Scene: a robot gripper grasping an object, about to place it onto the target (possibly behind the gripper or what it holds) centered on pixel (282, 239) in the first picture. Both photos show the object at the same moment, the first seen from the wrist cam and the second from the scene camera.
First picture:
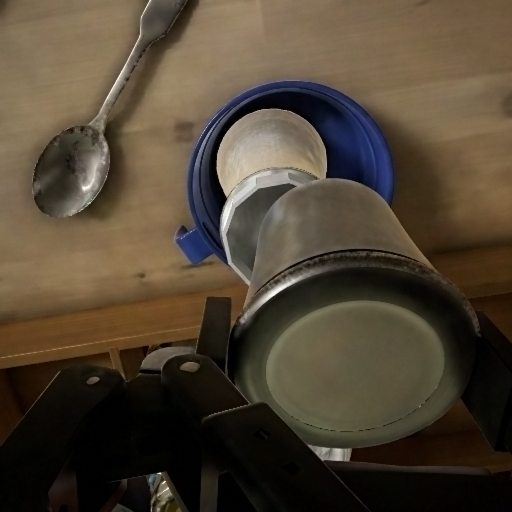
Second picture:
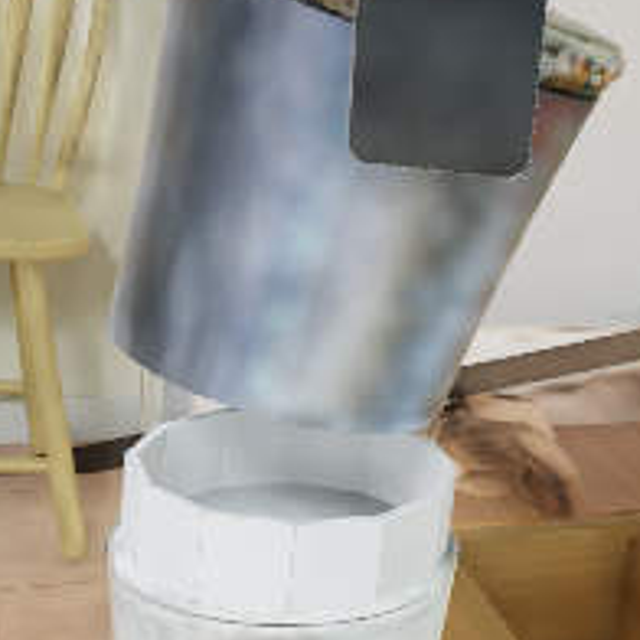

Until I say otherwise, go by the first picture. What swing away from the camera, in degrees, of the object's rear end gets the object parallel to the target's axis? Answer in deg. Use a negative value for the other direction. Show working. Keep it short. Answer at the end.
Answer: If it were straight, the object would be seen about 20° from end-on
It's seen about 32° from end-on
Its rear end leans 32 - 20 = 12° farther from the camera, so its leading end points closer to the camera
Answer: -12

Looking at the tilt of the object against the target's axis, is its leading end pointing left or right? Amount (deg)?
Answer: Right, 3°
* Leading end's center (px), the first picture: [327, 241]
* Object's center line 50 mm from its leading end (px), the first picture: [347, 336]
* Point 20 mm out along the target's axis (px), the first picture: [285, 258]
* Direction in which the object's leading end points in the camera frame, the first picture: [0.00, -0.54, 0.84]
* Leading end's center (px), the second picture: [280, 366]
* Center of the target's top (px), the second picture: [298, 460]
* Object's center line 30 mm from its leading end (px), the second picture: [344, 178]
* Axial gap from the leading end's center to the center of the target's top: 8.9 mm
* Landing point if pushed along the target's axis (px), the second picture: [275, 421]
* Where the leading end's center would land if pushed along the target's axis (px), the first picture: [324, 233]
